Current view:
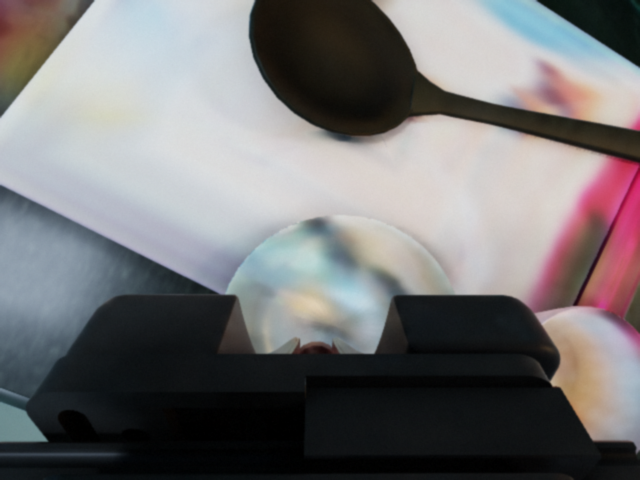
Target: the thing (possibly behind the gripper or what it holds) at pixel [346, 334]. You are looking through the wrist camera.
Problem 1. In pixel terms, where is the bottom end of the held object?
x=315, y=364
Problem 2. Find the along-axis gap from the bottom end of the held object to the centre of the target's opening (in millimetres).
3 mm
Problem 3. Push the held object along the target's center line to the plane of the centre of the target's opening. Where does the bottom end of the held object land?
x=314, y=362
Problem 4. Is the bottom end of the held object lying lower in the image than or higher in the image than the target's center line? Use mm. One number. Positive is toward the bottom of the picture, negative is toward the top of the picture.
12
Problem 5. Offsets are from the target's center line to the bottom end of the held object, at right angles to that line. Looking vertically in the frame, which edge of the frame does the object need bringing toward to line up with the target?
The top edge
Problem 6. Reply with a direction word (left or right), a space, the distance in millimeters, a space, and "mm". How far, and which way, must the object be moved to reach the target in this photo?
right 15 mm
